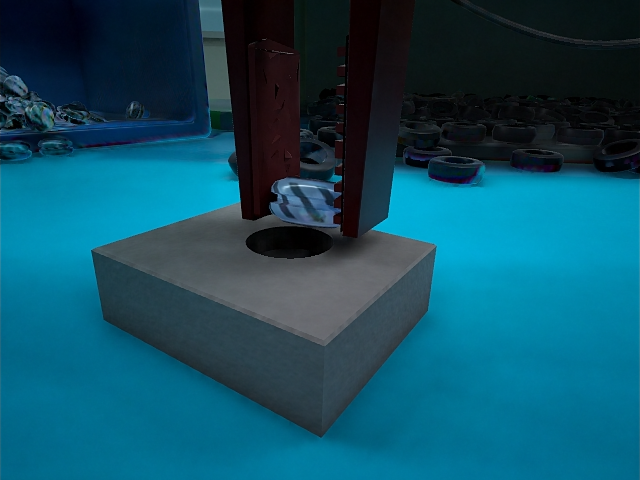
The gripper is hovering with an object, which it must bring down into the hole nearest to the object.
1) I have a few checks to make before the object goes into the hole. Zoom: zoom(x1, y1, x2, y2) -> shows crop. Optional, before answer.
zoom(220, 130, 410, 320)
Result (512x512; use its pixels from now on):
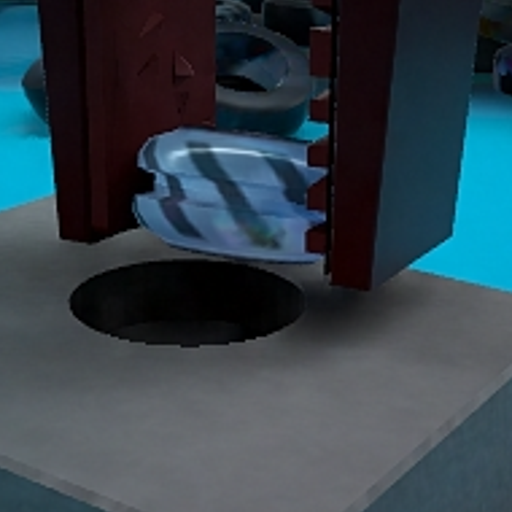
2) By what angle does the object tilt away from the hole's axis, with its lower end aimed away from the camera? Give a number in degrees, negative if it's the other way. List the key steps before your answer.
If it were straight, the object would be seen about 71° from end-on
It's seen about 86° from end-on
Its upper end leans 86 - 71 = 15° farther from the camera, so its lower end points closer to the camera
Answer: -15
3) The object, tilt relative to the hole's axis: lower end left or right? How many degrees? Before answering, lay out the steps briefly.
Lower end at (240, 253)
10 mm back along its center line: (253, 155)
If it were straight, that would be at (242, 157)
The difference has a component of 11.7 px right
At about 10.09 px/mm, that's 11.7 / 10.09 = 1.2 mm
Its upper end leans asin(1.2 / 10) = 7° that way, so its lower end points left
Answer: Left, 7°
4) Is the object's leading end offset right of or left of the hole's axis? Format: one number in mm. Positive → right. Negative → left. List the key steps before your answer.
Lower end at (240, 253), hole at (188, 298)
Gap along the axis ≈ 4.3 mm
Pushed straight in, it lands at (239, 293)
Its miss has a component of 51.0 px right
Scale that way ≈ 9.84 px/mm
Offset = 51.0 / 9.84 = 5.2 mm
Answer: 5.2
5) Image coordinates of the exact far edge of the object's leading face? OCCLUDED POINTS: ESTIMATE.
(235, 246)
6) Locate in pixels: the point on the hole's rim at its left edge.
(69, 297)
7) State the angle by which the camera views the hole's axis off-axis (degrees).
68°
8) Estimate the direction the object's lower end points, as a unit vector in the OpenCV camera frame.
[-0.13, 0.99, 0.11]
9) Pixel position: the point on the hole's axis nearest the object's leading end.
(188, 258)
